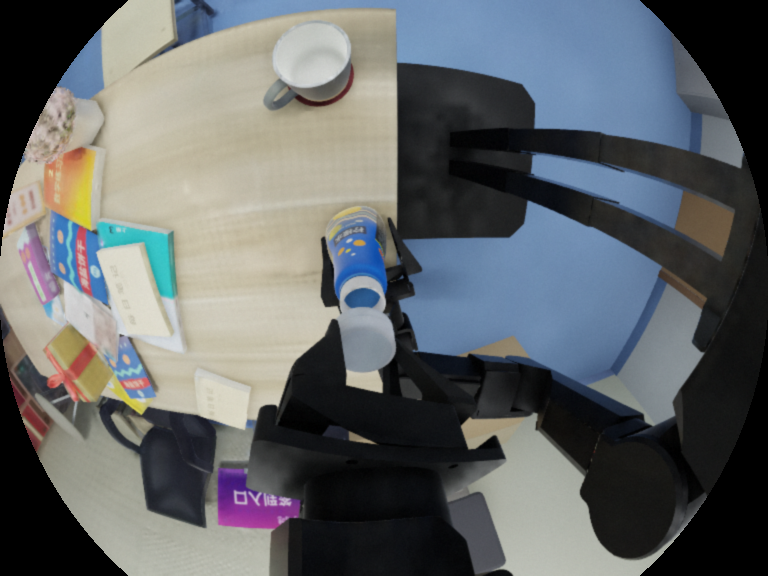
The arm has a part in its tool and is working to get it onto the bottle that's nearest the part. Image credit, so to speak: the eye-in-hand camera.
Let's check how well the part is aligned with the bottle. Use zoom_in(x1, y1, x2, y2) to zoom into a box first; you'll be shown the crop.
zoom_in(310, 250, 430, 370)
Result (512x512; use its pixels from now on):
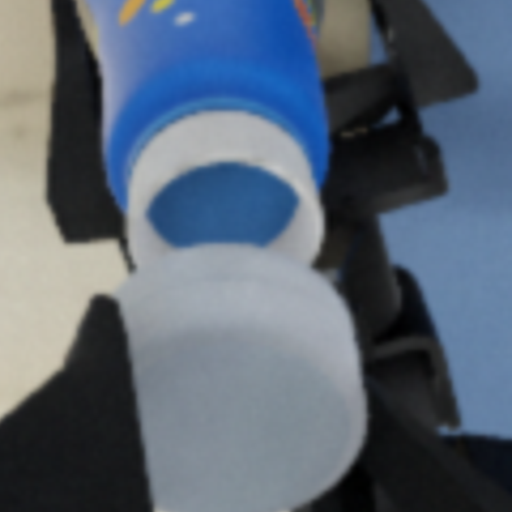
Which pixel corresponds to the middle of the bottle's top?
[225, 236]
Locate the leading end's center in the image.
[223, 348]
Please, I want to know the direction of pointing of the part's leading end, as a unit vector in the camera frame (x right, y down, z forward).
[-0.11, -0.50, 0.86]
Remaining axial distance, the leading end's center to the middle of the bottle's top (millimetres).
29 mm
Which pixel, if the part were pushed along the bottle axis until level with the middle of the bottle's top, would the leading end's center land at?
[214, 247]
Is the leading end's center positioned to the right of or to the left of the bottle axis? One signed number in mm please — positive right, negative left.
-2
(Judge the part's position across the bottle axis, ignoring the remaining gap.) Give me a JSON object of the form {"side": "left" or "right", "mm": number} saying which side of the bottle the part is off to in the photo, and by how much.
{"side": "left", "mm": 2}
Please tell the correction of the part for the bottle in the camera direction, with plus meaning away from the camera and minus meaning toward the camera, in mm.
-2 mm
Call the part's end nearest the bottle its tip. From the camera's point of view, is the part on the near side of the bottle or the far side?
The far side.
